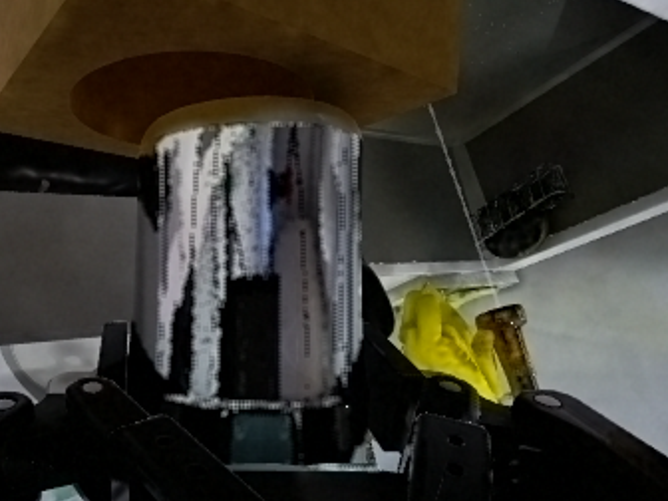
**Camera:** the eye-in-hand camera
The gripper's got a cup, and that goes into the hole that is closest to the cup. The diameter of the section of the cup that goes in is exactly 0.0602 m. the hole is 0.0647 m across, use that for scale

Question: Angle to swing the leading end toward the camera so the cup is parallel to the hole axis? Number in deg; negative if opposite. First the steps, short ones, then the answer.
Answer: If it were straight, the cup would be seen about 71° from end-on
It's seen about 75° from end-on
Its rear end leans 75 - 71 = 4° away from the camera, so its leading end points toward the camera
=> -4
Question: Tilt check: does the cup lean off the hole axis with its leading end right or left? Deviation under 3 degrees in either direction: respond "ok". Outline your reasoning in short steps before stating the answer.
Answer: Leading end at (247, 127)
50 mm back along its center line: (243, 314)
If it were straight, that would be at (241, 314)
The difference has a component of 2.2 px right
At about 3.66 px/mm, that's 2.2 / 3.66 = 0.6 mm
Its rear end leans asin(0.6 / 50) = 1° that way, so its leading end points left
=> ok
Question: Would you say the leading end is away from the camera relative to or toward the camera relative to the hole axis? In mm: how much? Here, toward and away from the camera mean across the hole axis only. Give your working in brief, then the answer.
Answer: Leading end at (247, 127), hole at (189, 110)
Gap along the axis ≈ 4.8 mm
Pushed straight in, it lands at (248, 108)
Its miss has a component of 0.9 px toward the camera
Scale that way ≈ 1.47 px/mm
Offset = 0.9 / 1.47 = 0.6 mm
=> Toward, 0.6 mm
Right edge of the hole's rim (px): (312, 108)
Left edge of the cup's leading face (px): (148, 130)
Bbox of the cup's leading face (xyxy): [147, 91, 354, 151]
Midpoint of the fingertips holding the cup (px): (231, 342)
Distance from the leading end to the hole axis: 15.6 mm
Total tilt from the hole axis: 4 degrees
